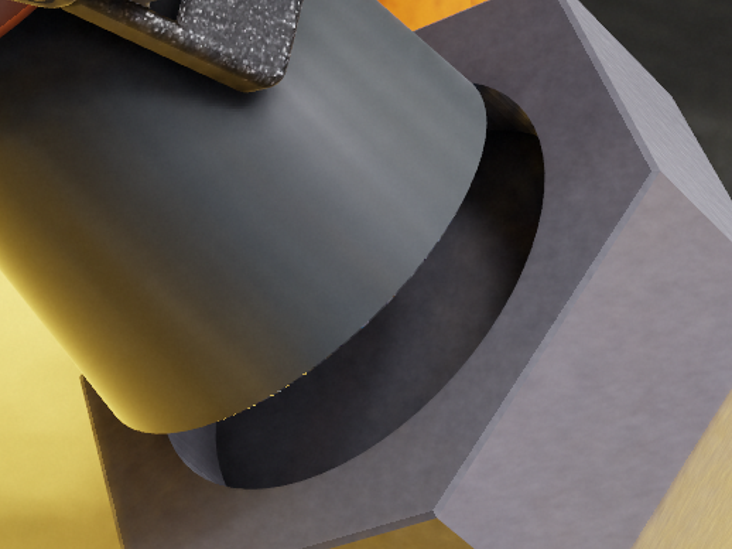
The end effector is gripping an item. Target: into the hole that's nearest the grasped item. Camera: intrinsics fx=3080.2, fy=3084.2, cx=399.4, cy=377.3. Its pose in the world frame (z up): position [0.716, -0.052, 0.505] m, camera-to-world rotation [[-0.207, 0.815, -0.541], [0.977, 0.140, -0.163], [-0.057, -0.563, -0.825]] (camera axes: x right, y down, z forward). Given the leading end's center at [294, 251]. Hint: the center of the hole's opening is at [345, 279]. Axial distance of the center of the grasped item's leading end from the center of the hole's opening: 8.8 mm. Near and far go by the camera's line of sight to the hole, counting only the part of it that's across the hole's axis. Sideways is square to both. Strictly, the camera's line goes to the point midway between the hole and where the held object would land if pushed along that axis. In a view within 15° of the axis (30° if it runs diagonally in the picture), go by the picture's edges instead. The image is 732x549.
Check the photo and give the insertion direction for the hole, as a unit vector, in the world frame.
[0.00, 0.59, -0.81]
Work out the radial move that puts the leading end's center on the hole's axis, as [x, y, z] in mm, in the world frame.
[0.9, 3.2, 2.3]
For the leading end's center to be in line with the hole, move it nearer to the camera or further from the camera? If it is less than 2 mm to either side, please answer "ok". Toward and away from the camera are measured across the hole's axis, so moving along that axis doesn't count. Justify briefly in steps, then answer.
Leading end at [294, 251], hole at [345, 279]
Gap along the axis ≈ 8.8 mm
Pushed straight in, it lands at [329, 281]
Its miss has a component of 11.5 px further from the camera
Scale that way ≈ 3.27 px/mm
Offset = 11.5 / 3.27 = 3.5 mm
Final answer: Nearer
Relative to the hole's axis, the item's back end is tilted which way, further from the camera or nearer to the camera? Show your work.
If it were straight, the item would be seen about 58° from end-on
It's seen about 67° from end-on
Its back end leans 67 - 58 = 9° further from the camera, so its leading end points nearer to the camera
Final answer: Further
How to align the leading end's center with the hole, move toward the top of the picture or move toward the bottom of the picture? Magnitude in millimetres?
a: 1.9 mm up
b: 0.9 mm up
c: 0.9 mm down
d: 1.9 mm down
a
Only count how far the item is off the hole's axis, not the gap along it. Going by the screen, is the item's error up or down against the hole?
The error is down on the screen.
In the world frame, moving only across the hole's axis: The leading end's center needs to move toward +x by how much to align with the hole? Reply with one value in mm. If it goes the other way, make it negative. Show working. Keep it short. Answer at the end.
Move toward the bottom of the picture ≈ -1.9 mm, along [0.74, -0.54, -0.40]
Move further from the camera ≈ -3.5 mm, along [-0.67, -0.60, -0.44]
x: -1.9 × 0.74 + -3.5 × -0.67 = 0.9 mm
Final answer: 0.9
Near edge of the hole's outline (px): [455, 374]
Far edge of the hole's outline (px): [249, 196]
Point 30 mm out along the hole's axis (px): [225, 174]
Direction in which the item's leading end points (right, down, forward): [0.62, 0.65, 0.45]
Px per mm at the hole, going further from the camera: 3.3
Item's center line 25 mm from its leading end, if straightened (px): [193, 163]
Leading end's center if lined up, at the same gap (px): [311, 249]
